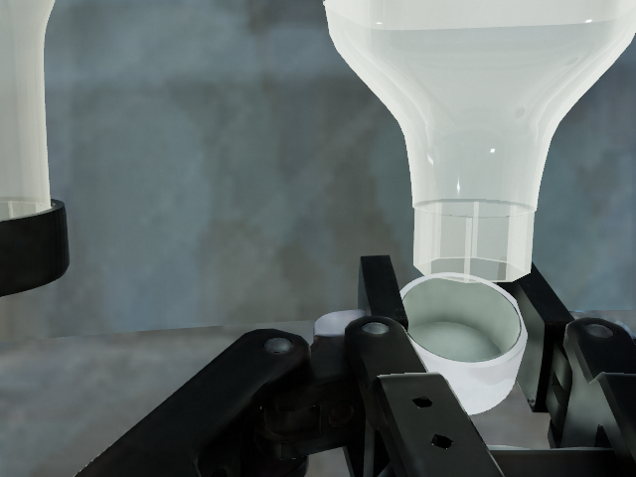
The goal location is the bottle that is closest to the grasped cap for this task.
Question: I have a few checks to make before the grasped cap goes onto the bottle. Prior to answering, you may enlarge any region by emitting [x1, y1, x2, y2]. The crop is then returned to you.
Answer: [330, 217, 590, 477]
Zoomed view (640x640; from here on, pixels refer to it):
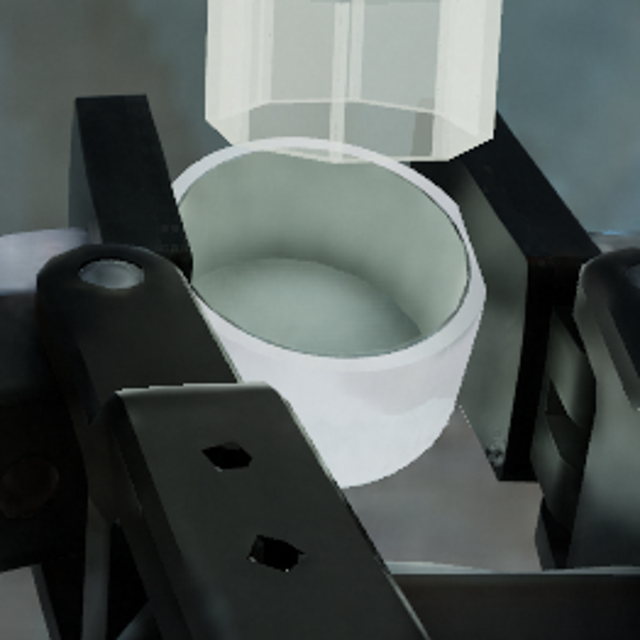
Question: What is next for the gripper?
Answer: Tilt the grasped cap's tail end 6° to the right and 26° nearer to the camera, pivoting on its leading end. Move the grasped cap 1.9 mm to the right. Then push it straight on.
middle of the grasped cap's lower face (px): (318, 245)
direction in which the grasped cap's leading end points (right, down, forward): [0.01, -0.79, -0.62]
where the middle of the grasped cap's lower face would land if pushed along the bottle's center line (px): (324, 125)
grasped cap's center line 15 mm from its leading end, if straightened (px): (311, 399)
